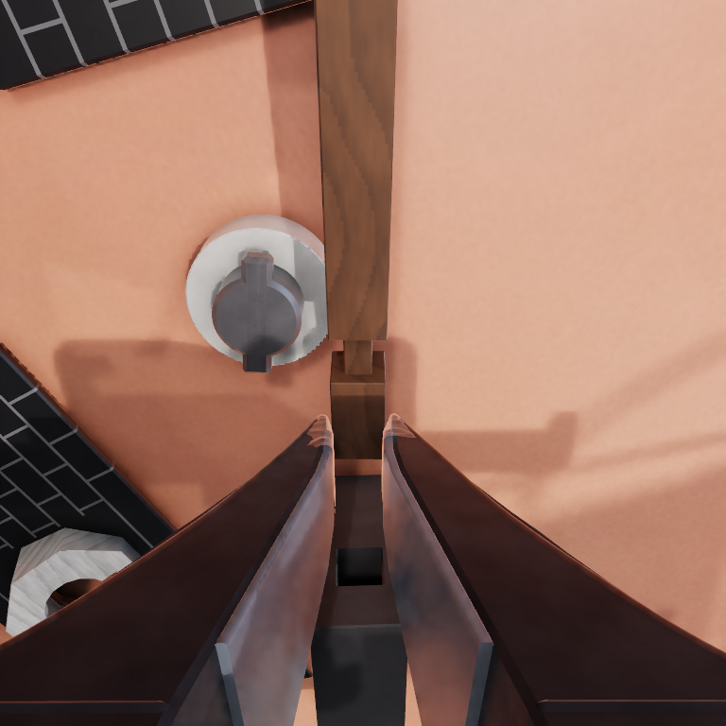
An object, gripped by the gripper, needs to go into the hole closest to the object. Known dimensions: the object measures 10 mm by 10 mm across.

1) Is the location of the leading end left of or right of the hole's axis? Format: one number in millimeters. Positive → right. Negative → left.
+0.3

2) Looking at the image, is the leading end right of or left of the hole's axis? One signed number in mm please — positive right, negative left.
+0.3

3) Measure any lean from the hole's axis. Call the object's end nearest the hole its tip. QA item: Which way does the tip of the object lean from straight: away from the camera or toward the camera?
The tip leans 7° away from the camera.

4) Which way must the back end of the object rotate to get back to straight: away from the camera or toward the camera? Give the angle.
Away from the camera, 7°

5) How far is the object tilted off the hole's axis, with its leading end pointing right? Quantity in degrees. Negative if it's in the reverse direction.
-1

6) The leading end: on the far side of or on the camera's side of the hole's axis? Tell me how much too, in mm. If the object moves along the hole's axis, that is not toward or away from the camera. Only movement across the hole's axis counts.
Far side, 1.6 mm

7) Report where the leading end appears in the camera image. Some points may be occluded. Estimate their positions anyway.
x=358, y=442

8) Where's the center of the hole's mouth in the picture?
x=359, y=566

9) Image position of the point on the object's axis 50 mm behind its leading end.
x=357, y=209

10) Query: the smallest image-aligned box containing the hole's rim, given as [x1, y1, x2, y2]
[335, 547, 385, 586]

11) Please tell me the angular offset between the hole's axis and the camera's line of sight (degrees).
41°

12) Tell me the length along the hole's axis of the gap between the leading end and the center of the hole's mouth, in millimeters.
34.3 mm

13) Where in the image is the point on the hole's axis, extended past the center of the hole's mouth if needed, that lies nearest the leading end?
x=357, y=447

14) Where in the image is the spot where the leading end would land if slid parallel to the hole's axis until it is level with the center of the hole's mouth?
x=360, y=560

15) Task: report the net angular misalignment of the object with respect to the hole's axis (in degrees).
7°
